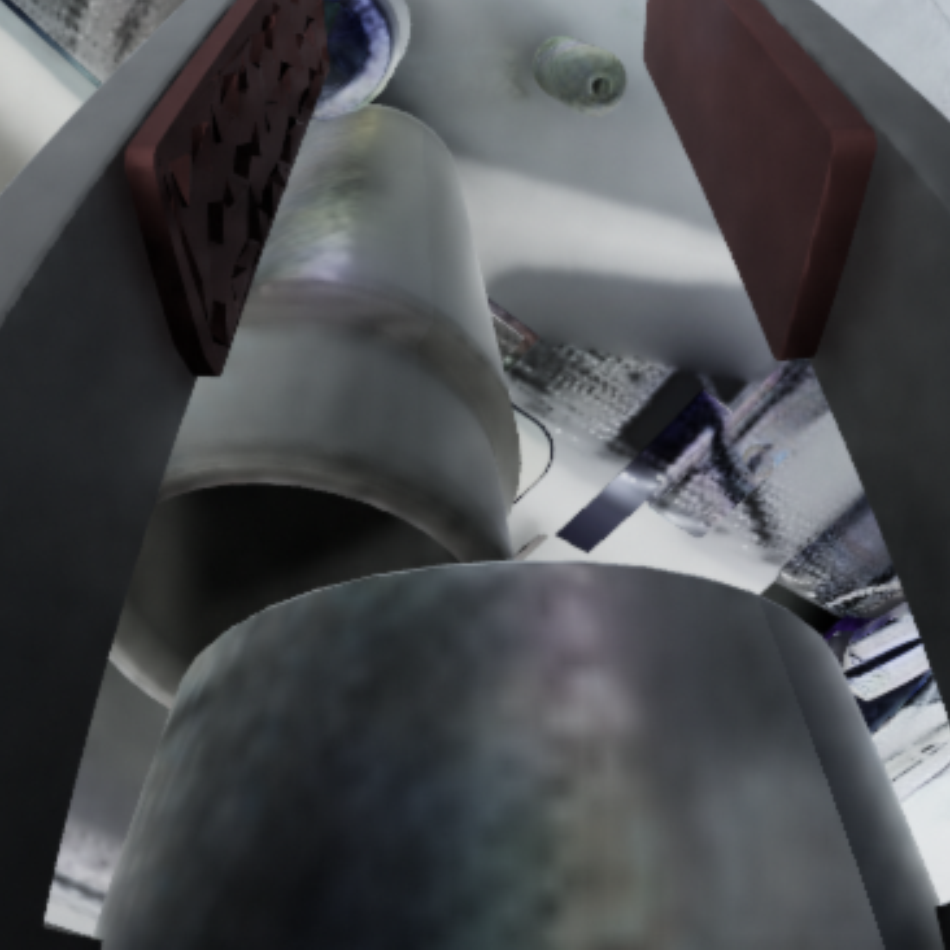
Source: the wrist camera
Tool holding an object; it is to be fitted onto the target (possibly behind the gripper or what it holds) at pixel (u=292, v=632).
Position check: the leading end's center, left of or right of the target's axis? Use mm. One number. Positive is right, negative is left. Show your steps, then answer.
Leading end at [512, 770], target at [292, 632]
Gap along the axis ≈ 21.3 mm
Pushed straight on, it lands at [491, 623]
Its miss has a component of 200.2 px right
Scale that way ≈ 8.75 px/mm
Offset = 200.2 / 8.75 = 22.9 mm
=> 22.9
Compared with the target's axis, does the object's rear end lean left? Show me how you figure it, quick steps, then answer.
Leading end at [512, 770]
10 mm back along its center line: [515, 857]
If it were straight, that would be at [525, 855]
The difference has a component of 8.8 px left
At about 11.52 px/mm, that's 8.8 / 11.52 = 0.8 mm
Its rear end leans asin(0.8 / 10) = 5° that way, so its leading end points right
=> Yes
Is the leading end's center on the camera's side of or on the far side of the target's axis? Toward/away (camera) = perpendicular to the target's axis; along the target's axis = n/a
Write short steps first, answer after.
Leading end at [512, 770], target at [292, 632]
Gap along the axis ≈ 21.3 mm
Pushed straight on, it lands at [491, 623]
Its miss has a component of 15.0 px towards the camera
Scale that way ≈ 5.47 px/mm
Offset = 15.0 / 5.47 = 2.7 mm
=> Camera's side
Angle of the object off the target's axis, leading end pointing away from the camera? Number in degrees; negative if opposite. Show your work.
If it were straight, the object would be seen about 59° from end-on
It's seen about 61° from end-on
Its rear end leans 61 - 59 = 2° away from the camera, so its leading end points towards the camera
=> -2
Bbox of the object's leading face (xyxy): [178, 555, 840, 880]
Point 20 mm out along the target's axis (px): [273, 768]
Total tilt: 5 degrees
